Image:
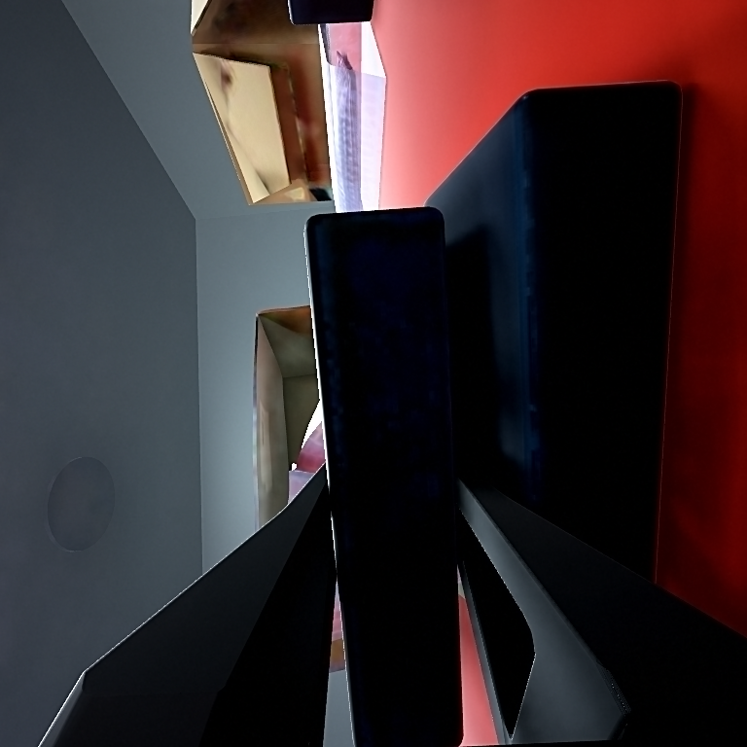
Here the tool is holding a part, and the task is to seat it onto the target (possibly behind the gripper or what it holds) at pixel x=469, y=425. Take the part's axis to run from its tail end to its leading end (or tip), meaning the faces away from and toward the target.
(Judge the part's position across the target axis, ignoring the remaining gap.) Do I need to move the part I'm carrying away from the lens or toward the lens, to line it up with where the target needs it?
I need to move it toward the lens.

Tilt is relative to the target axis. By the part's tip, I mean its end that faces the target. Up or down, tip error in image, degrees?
Down 5°

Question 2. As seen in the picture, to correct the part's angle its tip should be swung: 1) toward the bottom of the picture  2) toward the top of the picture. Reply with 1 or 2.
2

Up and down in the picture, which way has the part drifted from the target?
Down

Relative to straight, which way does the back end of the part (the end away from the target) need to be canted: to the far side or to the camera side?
Camera side

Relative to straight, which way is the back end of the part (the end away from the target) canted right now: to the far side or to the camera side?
Far side

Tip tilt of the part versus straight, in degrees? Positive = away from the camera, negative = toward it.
-4°
